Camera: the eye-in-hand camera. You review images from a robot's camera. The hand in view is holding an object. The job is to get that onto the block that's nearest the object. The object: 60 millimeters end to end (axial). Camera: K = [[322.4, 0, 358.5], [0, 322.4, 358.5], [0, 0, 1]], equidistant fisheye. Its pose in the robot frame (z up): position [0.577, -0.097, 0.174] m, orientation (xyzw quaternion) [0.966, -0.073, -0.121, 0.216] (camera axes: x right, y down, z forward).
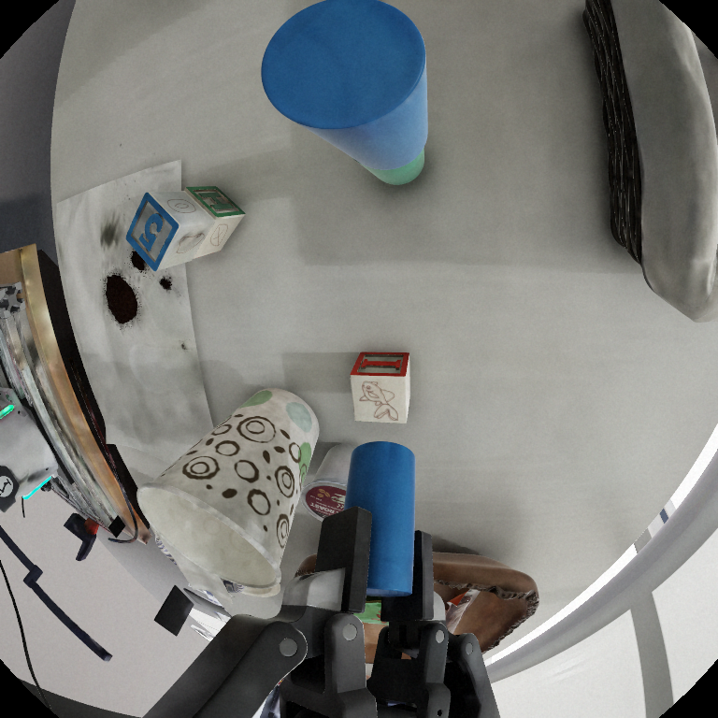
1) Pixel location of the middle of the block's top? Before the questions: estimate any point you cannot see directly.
[378, 400]
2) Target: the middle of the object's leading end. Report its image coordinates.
[383, 458]
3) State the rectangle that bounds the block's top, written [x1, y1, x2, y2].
[349, 375, 406, 423]
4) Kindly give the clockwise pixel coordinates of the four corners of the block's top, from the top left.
[349, 375], [406, 376], [406, 423], [354, 421]
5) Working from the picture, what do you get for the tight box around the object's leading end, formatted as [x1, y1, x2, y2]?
[351, 440, 415, 472]
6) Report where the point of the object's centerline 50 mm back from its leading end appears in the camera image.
[373, 567]
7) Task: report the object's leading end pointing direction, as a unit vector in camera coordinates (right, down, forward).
[0.11, -0.67, 0.73]
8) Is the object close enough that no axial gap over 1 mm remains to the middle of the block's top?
no
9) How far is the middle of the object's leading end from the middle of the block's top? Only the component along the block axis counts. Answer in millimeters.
38.8 mm
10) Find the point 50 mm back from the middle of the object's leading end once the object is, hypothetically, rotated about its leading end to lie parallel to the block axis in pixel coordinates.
[361, 553]
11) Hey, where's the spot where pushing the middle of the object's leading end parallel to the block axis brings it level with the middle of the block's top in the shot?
[393, 409]
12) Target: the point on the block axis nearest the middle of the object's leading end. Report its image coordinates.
[365, 447]
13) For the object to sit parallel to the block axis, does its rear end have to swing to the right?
no
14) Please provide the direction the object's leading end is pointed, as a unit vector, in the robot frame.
[-0.03, 0.29, -0.96]
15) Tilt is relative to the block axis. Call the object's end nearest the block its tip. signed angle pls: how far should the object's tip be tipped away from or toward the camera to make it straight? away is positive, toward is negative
+15°
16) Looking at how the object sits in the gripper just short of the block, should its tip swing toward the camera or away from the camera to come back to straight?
Its tip should swing 15° away from the camera.
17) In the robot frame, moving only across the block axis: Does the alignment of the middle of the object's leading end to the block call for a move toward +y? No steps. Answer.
yes
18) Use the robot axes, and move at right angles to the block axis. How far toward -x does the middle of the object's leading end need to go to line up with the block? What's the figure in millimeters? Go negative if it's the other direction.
7.0
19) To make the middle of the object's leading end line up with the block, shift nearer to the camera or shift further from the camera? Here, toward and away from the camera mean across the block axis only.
nearer
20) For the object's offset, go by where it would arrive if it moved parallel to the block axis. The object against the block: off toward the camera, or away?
away
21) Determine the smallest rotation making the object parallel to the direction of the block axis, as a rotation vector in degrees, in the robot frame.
[-17, -2, 0]
